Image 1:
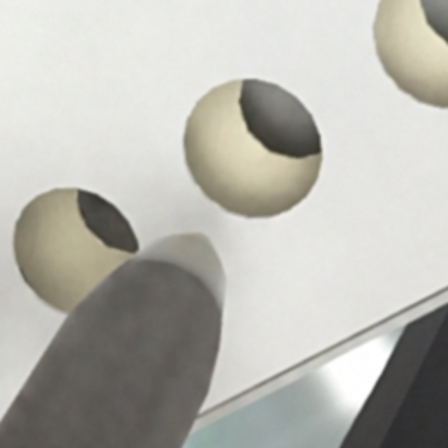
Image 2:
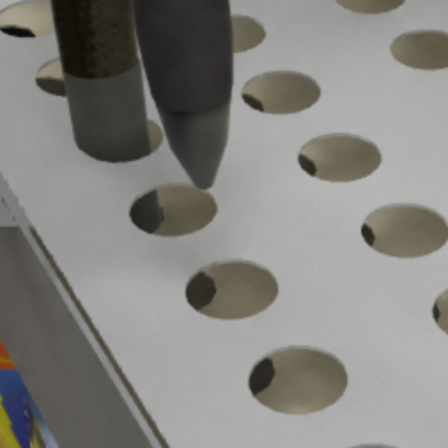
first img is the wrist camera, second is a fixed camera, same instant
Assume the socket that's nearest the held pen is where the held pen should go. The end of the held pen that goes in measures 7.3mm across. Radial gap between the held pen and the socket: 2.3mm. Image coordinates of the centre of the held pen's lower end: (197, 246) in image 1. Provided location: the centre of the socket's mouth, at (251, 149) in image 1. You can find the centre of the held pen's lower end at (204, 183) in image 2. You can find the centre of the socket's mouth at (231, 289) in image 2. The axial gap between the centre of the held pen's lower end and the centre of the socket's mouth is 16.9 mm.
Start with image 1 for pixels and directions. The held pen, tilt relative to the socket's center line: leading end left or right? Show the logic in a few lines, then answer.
Leading end at (197, 246)
20 mm back along its center line: (138, 352)
If it were straight, that would be at (112, 342)
The difference has a component of 25.3 px right
At about 14.31 px/mm, that's 25.3 / 14.31 = 1.8 mm
Its back end leans asin(1.8 / 20) = 5° that way, so its leading end points left
Final answer: left

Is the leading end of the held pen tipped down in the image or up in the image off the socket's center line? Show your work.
Leading end at (197, 246)
20 mm back along its center line: (138, 352)
If it were straight, that would be at (112, 342)
The difference has a component of 8.0 px down in the image
At about 13.75 px/mm, that's 8.0 / 13.75 = 0.6 mm
Its back end leans asin(0.6 / 20) = 2° that way, so its leading end points up in the image
Final answer: up

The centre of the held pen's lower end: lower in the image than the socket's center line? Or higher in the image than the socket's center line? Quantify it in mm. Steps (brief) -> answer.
Leading end at (197, 246), socket at (251, 149)
Gap along the axis ≈ 16.9 mm
Pushed straight in, it lands at (255, 180)
Its miss has a component of 30.6 px down in the image
Scale that way ≈ 11.69 px/mm
Offset = 30.6 / 11.69 = 2.6 mm
Final answer: 2.6 mm lower

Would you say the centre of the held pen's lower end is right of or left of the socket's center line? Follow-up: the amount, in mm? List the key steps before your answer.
Leading end at (197, 246), socket at (251, 149)
Gap along the axis ≈ 16.9 mm
Pushed straight in, it lands at (255, 180)
Its miss has a component of 5.2 px right
Scale that way ≈ 11.85 px/mm
Offset = 5.2 / 11.85 = 0.4 mm
Final answer: 0.4 mm right

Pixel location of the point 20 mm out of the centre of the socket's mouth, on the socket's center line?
(180, 225)

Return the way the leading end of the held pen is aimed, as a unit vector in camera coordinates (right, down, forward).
[0.25, -0.45, 0.86]

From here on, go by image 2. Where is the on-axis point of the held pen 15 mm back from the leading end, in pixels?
(191, 86)

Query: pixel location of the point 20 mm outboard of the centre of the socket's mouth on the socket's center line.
(225, 162)

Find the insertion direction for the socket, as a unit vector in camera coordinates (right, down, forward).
[-0.02, 0.80, 0.59]

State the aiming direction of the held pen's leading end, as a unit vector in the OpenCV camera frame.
[0.02, 0.75, 0.66]

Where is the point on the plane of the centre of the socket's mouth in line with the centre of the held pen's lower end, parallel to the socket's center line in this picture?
(210, 289)

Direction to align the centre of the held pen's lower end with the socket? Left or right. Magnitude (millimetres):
2.6 mm right
